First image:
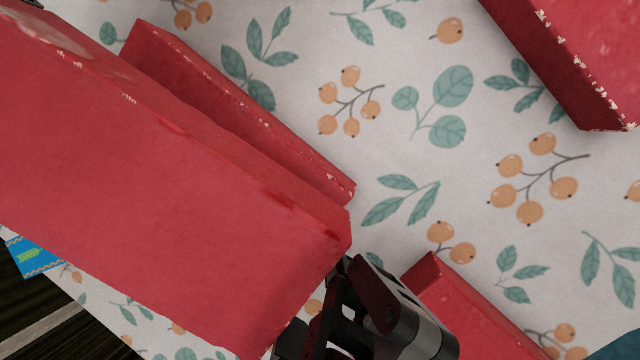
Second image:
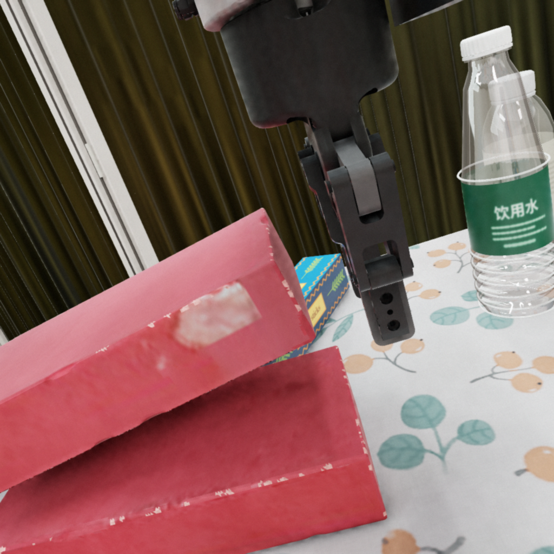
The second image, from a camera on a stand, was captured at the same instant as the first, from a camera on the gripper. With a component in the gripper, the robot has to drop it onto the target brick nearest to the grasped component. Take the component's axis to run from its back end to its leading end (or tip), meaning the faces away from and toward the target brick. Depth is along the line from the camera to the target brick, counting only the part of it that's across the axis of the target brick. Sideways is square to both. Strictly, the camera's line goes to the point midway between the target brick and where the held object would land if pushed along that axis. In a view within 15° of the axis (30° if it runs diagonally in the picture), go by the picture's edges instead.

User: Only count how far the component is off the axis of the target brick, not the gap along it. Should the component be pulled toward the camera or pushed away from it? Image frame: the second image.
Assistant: pulled
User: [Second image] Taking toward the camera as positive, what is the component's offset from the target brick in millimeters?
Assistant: -14.3 mm
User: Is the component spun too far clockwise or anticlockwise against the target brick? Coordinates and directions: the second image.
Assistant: anticlockwise
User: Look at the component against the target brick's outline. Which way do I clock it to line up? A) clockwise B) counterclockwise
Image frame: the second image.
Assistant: A
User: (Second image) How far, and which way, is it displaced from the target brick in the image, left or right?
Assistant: 2.2 mm left
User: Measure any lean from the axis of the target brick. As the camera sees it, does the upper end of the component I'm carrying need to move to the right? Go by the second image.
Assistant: Yes
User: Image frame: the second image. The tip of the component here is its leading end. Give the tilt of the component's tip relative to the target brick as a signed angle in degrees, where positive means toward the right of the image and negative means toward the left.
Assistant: +9°
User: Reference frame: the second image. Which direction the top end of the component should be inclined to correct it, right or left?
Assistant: It should be inclined to the right.
